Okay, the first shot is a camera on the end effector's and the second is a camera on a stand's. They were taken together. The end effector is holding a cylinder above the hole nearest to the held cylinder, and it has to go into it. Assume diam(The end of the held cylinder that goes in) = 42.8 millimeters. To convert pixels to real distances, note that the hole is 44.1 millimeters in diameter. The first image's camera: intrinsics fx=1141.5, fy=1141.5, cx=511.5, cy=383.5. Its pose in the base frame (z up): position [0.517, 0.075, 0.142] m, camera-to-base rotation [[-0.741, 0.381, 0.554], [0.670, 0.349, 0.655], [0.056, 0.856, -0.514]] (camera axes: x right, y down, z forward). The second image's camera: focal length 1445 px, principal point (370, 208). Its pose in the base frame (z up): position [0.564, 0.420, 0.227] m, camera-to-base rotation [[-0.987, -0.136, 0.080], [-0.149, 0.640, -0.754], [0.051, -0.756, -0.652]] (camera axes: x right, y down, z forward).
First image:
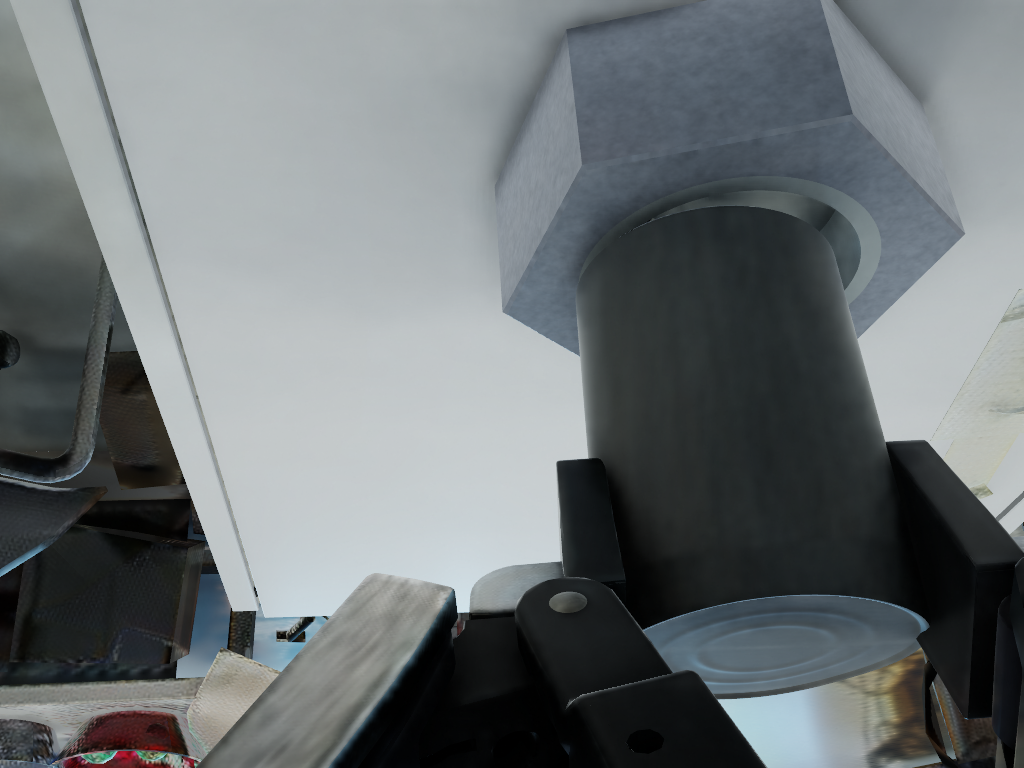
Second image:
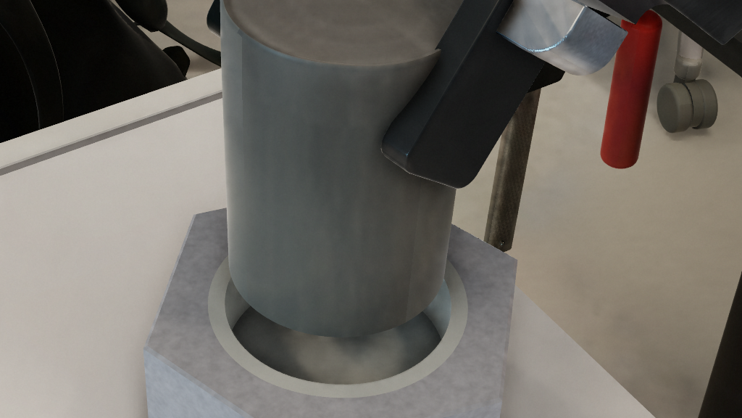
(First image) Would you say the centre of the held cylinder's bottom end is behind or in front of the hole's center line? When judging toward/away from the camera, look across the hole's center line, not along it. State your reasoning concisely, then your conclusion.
The first image: leading end at (703, 285), hole at (727, 277)
The second image: leading end at (337, 263), hole at (338, 300)
Let g be the gap along the axis, d the offset away from the first image's camera, and s the offset to the right in the first image
s ≈ -4.1 mm
In the first image it looks 0.6 mm out along the axis: 0.82 g + 0.57 d + 0.01 s = 0.6
In the second image it looks 7.2 mm out along the axis: 0.71 g - 0.57 d - 0.4 s = 7.2
Solving: g = 4.1 mm, d = -4.7 mm
So: In front

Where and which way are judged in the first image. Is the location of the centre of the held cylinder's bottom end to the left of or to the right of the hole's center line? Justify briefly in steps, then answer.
Leading end at (703, 285), hole at (727, 277)
Gap along the axis ≈ 4.0 mm
Pushed straight in, it lands at (700, 266)
Its miss has a component of 24.8 px to the left
Scale that way ≈ 6.07 px/mm
Offset = 24.8 / 6.07 = 4.1 mm
So: Left

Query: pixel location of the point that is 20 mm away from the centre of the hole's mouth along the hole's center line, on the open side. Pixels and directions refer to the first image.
(746, 378)

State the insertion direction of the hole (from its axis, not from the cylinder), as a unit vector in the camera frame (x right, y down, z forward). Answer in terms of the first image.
[-0.06, -0.86, 0.51]

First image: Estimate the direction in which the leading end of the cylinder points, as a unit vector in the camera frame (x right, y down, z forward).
[-0.05, -0.85, 0.52]

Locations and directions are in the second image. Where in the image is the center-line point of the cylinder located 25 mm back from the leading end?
(342, 164)

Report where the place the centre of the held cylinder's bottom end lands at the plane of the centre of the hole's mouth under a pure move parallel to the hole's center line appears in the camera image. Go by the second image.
(336, 278)
